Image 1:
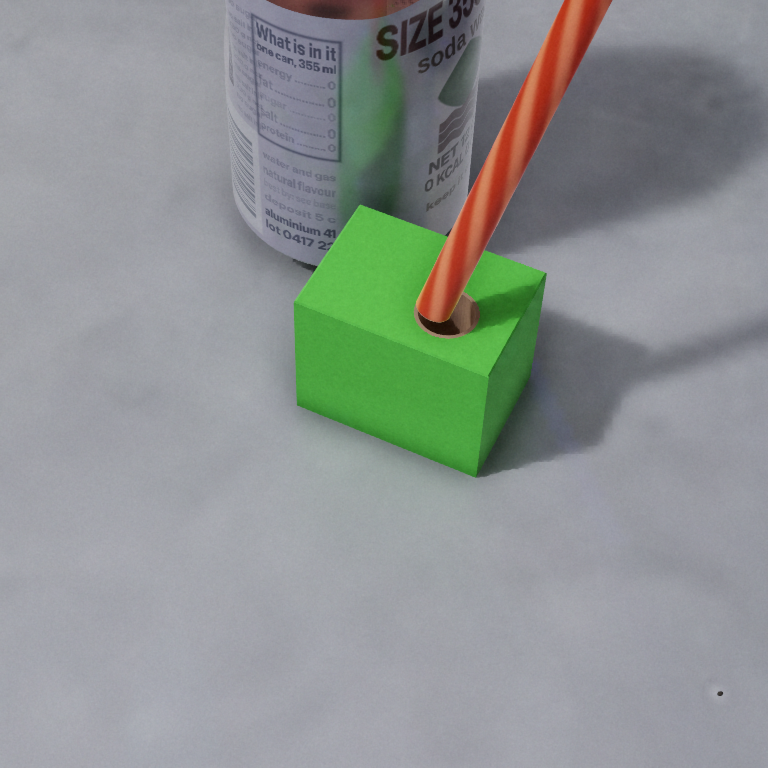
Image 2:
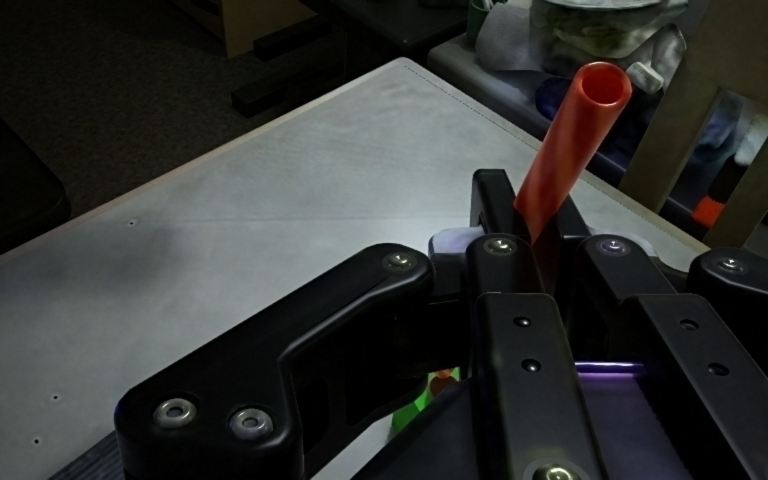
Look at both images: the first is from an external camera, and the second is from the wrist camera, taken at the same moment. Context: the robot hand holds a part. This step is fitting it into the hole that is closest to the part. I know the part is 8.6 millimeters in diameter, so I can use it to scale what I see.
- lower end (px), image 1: [432, 310]
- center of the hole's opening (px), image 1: [446, 312]
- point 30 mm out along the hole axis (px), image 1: [454, 226]
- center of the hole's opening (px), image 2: [444, 387]
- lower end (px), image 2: [442, 368]
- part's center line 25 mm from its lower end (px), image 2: [449, 357]
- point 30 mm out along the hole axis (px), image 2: [454, 349]
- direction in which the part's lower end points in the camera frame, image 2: [-0.03, 0.35, 0.94]
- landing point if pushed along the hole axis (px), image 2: [440, 376]
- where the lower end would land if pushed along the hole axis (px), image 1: [431, 327]
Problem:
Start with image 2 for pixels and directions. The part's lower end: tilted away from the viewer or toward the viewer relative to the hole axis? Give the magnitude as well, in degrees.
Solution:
away, 22 degrees
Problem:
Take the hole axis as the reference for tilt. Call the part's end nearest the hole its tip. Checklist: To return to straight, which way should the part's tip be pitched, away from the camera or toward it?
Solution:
The tip should be pitched 22° toward the camera.
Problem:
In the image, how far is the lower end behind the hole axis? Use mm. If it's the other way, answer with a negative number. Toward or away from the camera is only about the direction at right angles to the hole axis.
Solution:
5.1
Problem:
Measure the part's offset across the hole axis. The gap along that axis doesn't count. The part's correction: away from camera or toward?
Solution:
Toward the camera.
